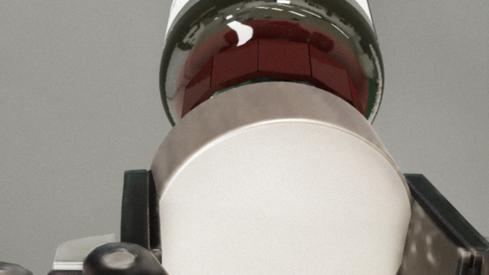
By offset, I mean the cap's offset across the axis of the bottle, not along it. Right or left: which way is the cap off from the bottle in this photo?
It's off to the left.
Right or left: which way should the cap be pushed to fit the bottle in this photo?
It should be pushed to the right.
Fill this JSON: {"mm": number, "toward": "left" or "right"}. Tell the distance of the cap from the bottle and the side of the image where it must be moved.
{"mm": 1.1, "toward": "right"}
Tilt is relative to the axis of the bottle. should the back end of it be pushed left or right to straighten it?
left
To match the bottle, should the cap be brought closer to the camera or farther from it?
Farther
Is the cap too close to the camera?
Yes.
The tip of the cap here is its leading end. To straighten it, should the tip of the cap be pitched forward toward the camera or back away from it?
The tip should be pitched forward toward the camera.
